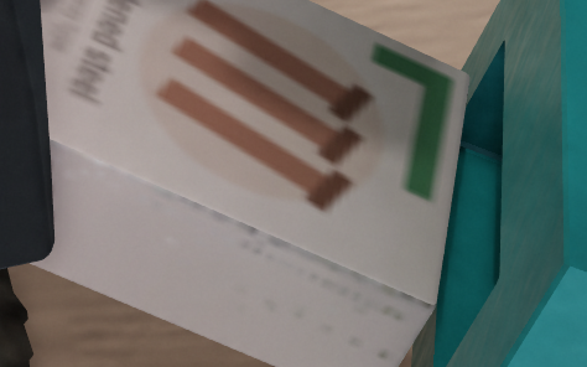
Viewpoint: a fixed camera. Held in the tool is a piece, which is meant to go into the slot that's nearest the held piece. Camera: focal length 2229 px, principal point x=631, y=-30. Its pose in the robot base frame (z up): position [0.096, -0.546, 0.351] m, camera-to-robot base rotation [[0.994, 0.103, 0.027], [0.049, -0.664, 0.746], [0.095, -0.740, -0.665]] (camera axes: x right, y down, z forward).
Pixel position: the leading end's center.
x=425, y=231

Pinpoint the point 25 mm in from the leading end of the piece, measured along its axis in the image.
x=294, y=176

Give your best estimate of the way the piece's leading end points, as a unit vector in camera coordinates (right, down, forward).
[0.88, 0.41, 0.22]

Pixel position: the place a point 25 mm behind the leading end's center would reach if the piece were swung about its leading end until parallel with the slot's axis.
x=292, y=183

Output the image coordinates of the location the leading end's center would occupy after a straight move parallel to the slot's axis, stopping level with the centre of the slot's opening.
x=449, y=240

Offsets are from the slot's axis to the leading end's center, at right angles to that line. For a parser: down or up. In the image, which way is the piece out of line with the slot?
down

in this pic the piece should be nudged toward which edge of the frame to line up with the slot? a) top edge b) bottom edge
a

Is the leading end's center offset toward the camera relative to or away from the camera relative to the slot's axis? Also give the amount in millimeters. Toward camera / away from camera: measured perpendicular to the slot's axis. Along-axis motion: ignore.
5.3 mm away

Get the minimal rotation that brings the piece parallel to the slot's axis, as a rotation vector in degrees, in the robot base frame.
[1, 0, 3]

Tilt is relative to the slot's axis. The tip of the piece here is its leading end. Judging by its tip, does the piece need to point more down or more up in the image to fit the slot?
up

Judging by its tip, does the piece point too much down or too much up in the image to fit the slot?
down

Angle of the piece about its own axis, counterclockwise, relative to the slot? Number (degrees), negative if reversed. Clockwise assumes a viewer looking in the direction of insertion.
0

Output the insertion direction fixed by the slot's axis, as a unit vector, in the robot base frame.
[0.93, 0.00, -0.36]

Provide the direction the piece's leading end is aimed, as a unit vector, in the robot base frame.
[0.93, -0.06, -0.37]

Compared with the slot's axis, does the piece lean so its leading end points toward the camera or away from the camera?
toward

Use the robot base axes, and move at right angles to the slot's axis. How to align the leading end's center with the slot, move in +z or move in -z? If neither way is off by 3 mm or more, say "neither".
+z
